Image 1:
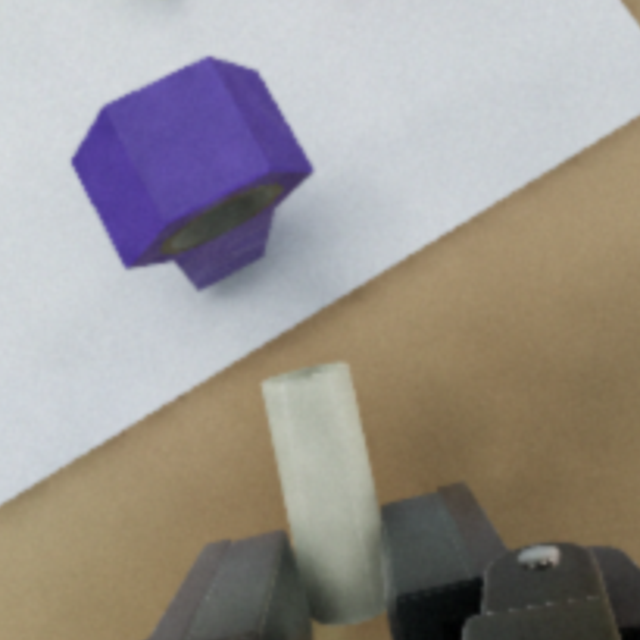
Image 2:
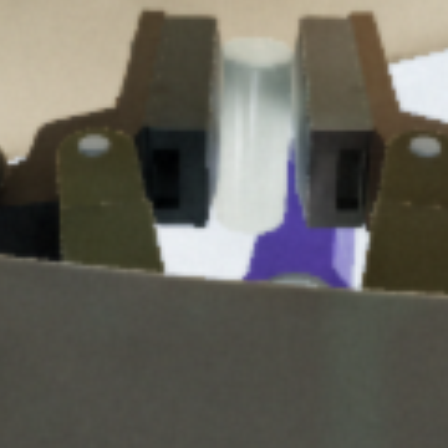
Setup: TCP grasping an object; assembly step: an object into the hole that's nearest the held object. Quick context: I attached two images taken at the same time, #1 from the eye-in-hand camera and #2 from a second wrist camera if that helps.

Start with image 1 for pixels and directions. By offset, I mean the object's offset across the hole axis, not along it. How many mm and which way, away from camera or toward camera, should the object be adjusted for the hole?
2.1 mm away from the camera.
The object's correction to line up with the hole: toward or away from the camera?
Away
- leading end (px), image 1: (304, 372)
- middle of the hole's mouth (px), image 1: (223, 219)
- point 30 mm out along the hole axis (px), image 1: (303, 368)
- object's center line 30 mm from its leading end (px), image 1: (342, 552)
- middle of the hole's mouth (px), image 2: (282, 308)
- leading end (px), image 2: (248, 215)
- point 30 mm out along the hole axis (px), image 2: (249, 212)
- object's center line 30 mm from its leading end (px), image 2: (254, 89)
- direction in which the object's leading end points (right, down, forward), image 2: [-0.06, 0.90, 0.43]
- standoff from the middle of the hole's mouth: 3.08 cm
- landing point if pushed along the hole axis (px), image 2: (282, 314)
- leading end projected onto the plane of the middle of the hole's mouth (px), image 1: (221, 218)
